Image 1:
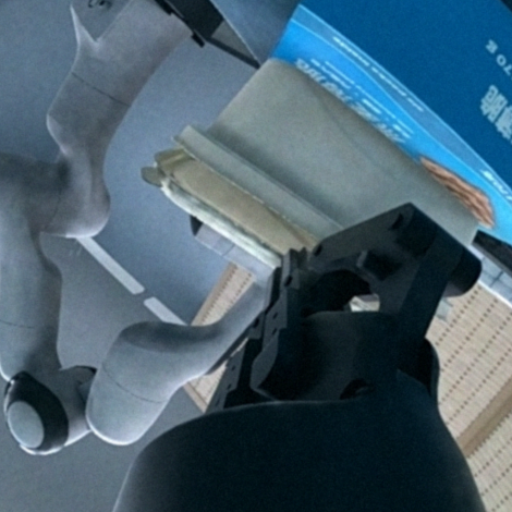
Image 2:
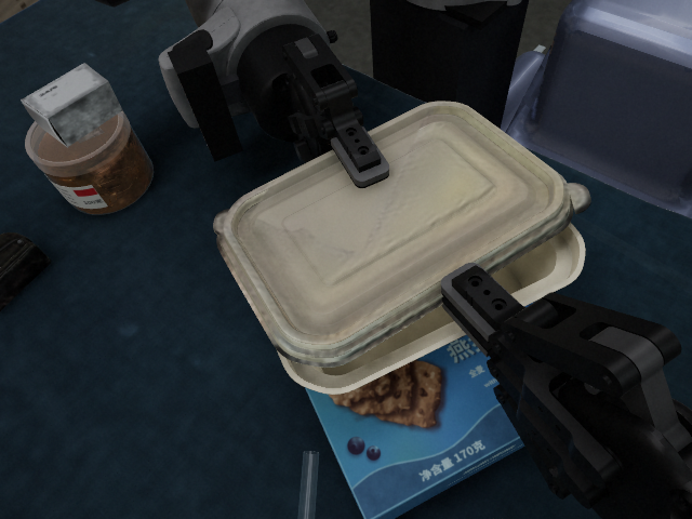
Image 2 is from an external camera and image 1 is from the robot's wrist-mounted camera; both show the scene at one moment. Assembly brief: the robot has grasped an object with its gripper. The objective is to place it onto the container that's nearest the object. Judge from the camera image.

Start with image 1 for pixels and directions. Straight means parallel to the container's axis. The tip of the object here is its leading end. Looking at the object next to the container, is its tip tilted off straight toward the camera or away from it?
Its tip is tilted off toward the camera.
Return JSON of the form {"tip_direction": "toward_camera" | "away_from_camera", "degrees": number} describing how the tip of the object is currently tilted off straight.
{"tip_direction": "toward_camera", "degrees": 6}
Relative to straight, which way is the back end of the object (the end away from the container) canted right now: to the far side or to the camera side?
Far side
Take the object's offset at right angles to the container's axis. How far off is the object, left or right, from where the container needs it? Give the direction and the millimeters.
3.8 mm left
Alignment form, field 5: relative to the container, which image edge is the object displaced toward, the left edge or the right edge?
Left edge
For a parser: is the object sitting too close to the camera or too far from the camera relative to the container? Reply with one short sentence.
It is too far from the camera.
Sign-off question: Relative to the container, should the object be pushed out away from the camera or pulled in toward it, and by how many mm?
In toward the camera, 16.8 mm
